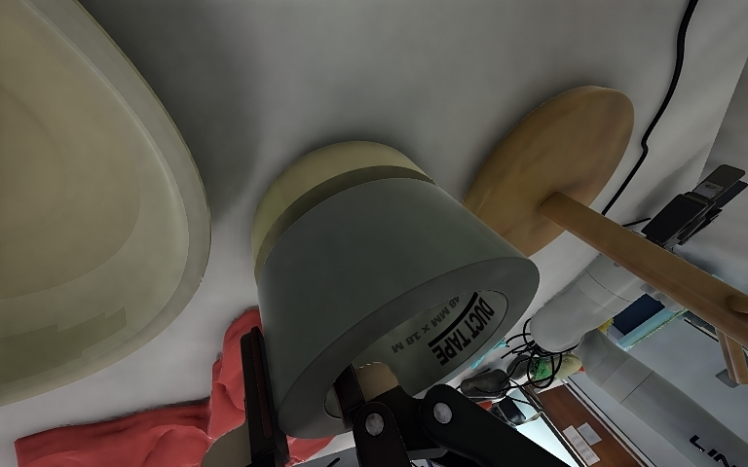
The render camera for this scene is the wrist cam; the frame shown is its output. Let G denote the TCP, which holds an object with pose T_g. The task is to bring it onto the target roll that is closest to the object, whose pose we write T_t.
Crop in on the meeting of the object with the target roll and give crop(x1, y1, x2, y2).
crop(170, 40, 550, 420)
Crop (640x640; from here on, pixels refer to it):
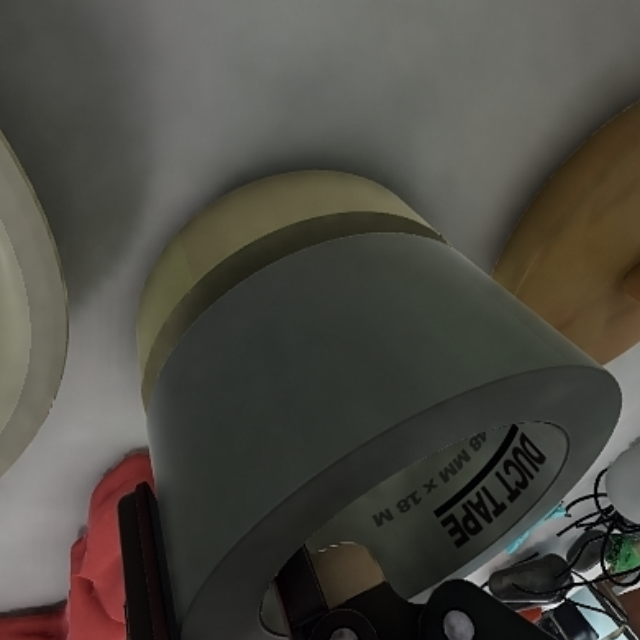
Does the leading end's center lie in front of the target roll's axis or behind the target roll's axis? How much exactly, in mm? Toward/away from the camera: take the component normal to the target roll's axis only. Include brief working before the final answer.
Leading end at (338, 392), target roll at (327, 370)
Gap along the axis ≈ 17.3 mm
Pushed straight on, it lands at (317, 354)
Its miss has a component of 19.6 px toward the viewer
Scale that way ≈ 1.99 px/mm
Offset = 19.6 / 1.99 = 9.8 mm
Answer: 9.8 mm in front
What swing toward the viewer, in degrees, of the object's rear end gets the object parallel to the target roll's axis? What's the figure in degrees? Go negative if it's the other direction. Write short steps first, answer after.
Leading end at (338, 392)
30 mm back along its center line: (388, 478)
If it were straight, that would be at (388, 478)
The difference has a component of 0.3 px away from the viewer
At about 1.77 px/mm, that's 0.3 / 1.77 = 0.2 mm
Its rear end leans asin(0.2 / 30) = 0° that way
Answer: 0
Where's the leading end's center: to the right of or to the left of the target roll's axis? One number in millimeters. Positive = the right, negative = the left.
-0.3
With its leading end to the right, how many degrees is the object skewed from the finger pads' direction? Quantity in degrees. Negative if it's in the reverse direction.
1
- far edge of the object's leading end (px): (379, 462)
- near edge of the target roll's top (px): (252, 239)
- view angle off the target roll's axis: 50°
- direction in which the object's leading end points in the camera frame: [-0.41, -0.60, 0.68]
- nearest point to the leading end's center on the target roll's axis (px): (349, 408)
